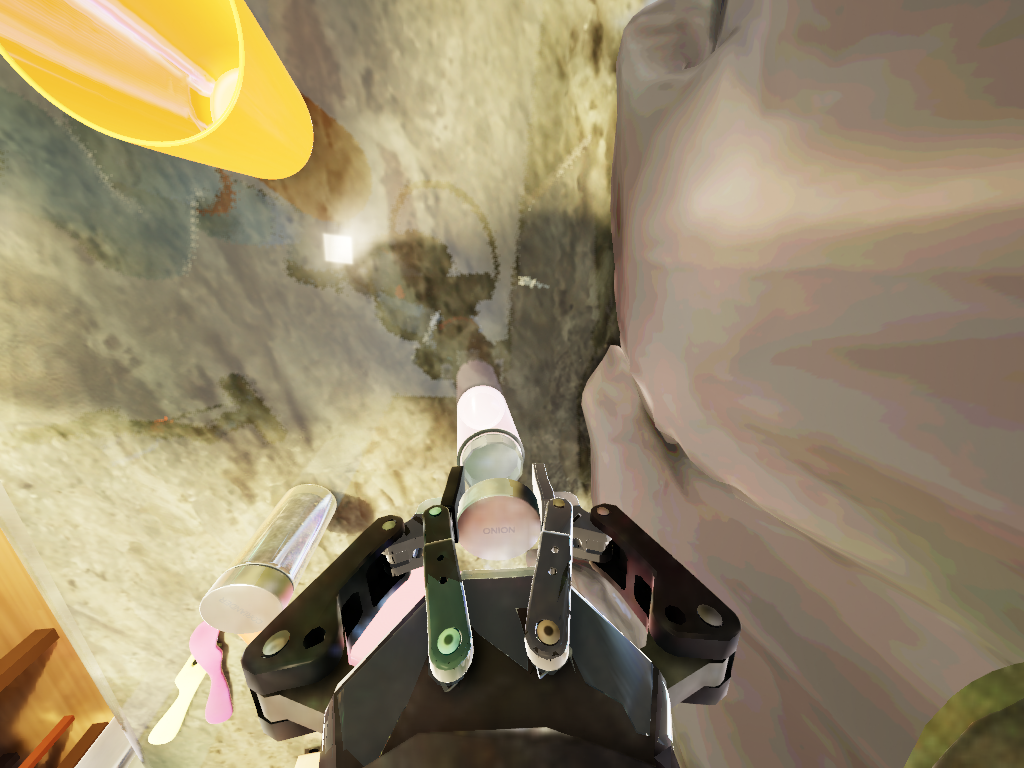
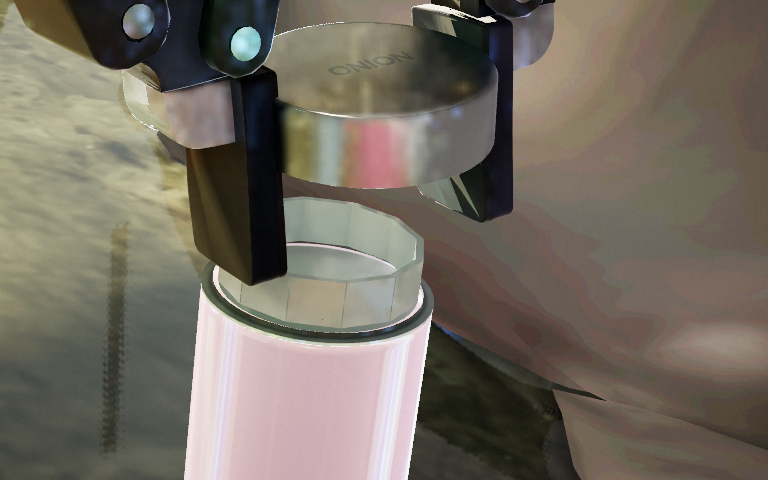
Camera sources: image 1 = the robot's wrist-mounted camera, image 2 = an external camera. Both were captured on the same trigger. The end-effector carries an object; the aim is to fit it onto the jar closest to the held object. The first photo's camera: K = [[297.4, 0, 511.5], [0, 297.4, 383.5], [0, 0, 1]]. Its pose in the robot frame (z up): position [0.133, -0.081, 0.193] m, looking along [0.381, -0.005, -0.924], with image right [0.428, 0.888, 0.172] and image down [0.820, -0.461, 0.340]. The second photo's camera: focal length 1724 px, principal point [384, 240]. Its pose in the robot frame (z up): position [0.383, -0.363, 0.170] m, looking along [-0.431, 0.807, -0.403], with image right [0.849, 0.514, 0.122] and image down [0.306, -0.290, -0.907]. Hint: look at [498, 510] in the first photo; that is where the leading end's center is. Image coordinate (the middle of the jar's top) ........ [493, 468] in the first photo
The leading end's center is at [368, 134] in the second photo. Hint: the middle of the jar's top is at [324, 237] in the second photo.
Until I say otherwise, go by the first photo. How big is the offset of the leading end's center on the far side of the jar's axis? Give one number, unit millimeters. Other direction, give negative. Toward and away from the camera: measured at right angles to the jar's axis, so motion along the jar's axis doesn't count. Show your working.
The first photo: leading end at [498, 510], jar at [493, 468]
The second photo: leading end at [368, 134], jar at [324, 237]
Let g be the gap along the axis, d the offset away from the first photo's camera, and s the offset to the right in the first photo
s ≈ -1.4 mm
In the first photo it looks 22.0 mm out along the axis: 0.59 g + 0.8 d = 22.0
In the second photo it looks 18.6 mm out along the axis: 0.91 g - 0.3 d + 0.27 s = 18.6
Solving: g = 24.1 mm, d = 9.7 mm
=> 9.7
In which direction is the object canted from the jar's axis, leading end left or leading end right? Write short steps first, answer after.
Leading end at [498, 510]
10 mm back along its center line: [498, 525]
If it were straight, that would be at [501, 525]
The difference has a component of 2.3 px left
At about 1.99 px/mm, that's 2.3 / 1.99 = 1.2 mm
Its back end leans asin(1.2 / 10) = 7° that way, so its leading end points right
=> right
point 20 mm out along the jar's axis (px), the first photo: [497, 491]
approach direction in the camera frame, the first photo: [-0.17, -0.34, 0.92]
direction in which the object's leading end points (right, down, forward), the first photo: [-0.05, -0.35, 0.94]
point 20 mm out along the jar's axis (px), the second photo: [336, 135]
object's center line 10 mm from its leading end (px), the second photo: [369, 80]
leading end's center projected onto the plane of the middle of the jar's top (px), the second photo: [352, 259]
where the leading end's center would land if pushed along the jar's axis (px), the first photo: [493, 482]
